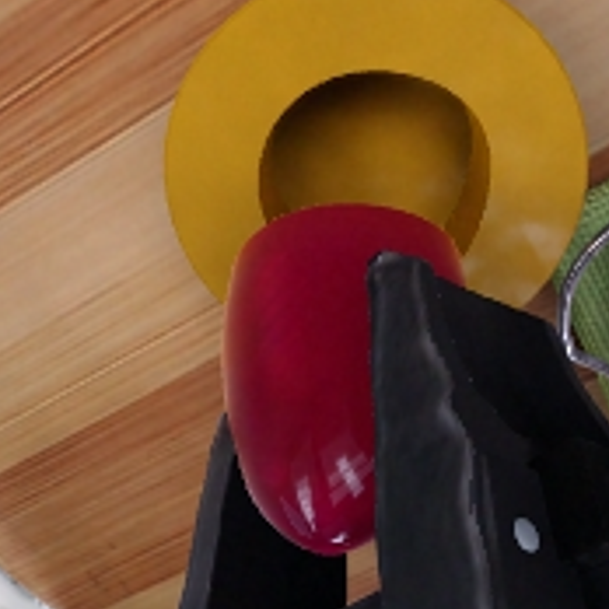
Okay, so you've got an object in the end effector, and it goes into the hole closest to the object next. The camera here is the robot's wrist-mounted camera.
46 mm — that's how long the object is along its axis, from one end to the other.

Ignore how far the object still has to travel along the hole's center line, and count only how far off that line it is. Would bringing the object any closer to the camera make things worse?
No
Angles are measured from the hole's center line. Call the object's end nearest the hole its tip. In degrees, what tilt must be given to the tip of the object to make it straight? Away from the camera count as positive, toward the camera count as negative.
+21°
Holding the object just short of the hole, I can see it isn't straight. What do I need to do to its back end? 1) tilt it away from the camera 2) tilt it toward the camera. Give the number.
2
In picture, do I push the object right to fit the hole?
Yes
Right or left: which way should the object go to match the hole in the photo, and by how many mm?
Right, 6 mm
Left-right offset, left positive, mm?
6 mm
